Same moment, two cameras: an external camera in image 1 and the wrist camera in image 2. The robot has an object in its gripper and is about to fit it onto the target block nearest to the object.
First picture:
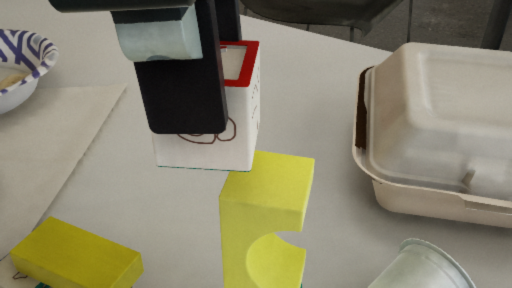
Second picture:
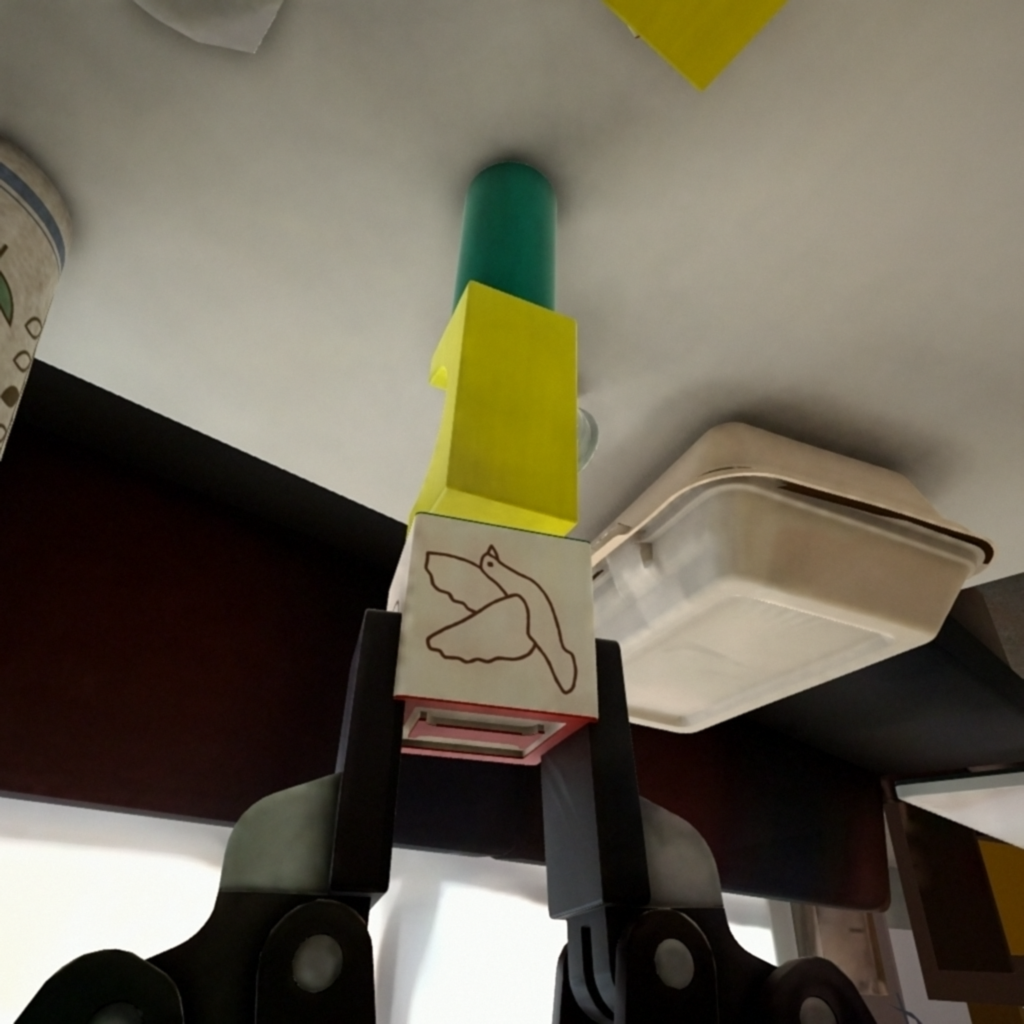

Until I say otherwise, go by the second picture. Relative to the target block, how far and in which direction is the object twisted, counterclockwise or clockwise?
It's twisted 7° counterclockwise.

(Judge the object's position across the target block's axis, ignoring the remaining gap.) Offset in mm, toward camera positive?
19.8 mm

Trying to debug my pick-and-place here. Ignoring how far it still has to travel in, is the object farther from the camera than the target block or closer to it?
Closer

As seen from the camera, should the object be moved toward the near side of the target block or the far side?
far
